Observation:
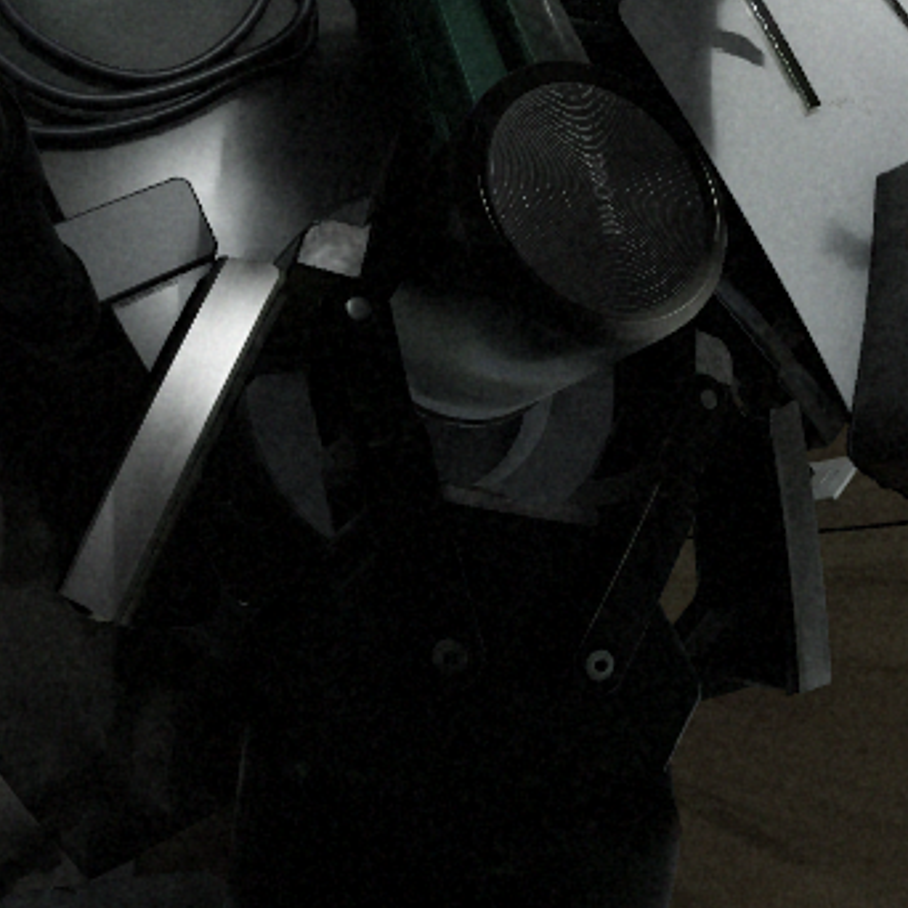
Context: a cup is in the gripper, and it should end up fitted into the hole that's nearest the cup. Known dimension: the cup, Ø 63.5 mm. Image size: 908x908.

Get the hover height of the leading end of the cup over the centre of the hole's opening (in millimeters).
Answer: 14 mm
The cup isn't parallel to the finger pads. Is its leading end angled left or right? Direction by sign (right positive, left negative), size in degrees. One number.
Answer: -0.6
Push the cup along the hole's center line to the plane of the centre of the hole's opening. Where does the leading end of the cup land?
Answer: (447, 318)
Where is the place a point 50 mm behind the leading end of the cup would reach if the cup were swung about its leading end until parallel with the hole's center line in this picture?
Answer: (555, 238)
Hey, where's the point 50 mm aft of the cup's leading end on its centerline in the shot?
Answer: (556, 230)
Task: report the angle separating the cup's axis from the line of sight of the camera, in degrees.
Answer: 27.8°
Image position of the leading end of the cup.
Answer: (465, 305)
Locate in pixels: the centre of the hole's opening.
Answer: (443, 372)
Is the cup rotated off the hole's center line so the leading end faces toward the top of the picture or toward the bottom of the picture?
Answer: down
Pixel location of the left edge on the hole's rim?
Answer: (321, 360)
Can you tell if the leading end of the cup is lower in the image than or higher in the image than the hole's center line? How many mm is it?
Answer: higher, 15 mm
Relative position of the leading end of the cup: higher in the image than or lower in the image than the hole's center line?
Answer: higher
